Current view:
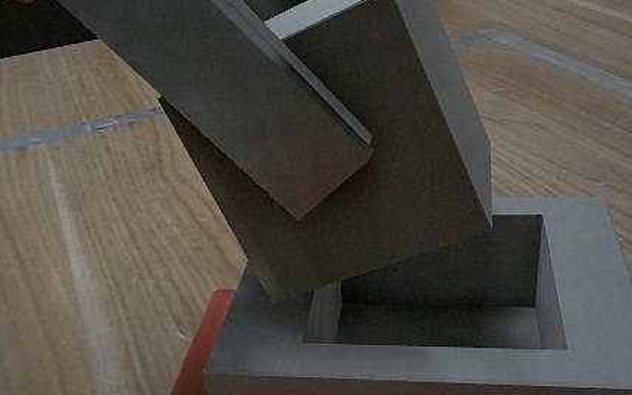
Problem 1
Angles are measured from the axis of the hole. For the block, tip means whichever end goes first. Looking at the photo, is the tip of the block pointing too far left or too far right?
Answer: It's pointing too far right.
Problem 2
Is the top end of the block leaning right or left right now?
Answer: Left
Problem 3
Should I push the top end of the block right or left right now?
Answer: Right
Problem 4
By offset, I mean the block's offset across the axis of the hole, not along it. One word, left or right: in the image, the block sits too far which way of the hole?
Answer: left
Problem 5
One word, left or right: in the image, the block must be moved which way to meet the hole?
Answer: right
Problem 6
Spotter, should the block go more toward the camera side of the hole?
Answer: Yes
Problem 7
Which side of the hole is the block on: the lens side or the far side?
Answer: the far side
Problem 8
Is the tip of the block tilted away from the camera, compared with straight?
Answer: No
